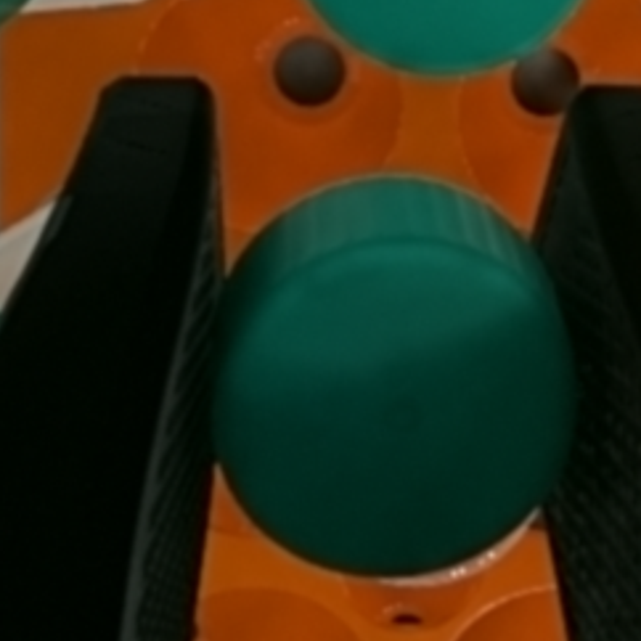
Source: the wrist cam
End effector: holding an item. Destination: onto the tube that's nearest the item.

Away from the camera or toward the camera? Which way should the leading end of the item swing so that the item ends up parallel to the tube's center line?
away
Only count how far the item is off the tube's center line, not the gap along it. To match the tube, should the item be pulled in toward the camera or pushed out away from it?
Pushed out
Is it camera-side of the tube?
Yes.
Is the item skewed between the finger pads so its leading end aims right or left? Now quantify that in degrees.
0.1 degrees left
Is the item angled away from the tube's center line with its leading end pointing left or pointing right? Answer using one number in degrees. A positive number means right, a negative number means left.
-5.2
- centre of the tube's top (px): [421, 465]
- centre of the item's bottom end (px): [388, 340]
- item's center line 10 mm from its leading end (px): [399, 407]
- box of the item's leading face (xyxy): [212, 174, 556, 496]
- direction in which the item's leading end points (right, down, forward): [-0.18, -0.20, 0.96]
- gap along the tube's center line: 1.6 mm
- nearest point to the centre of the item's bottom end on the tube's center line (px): [420, 475]
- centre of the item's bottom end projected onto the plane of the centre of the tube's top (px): [389, 332]
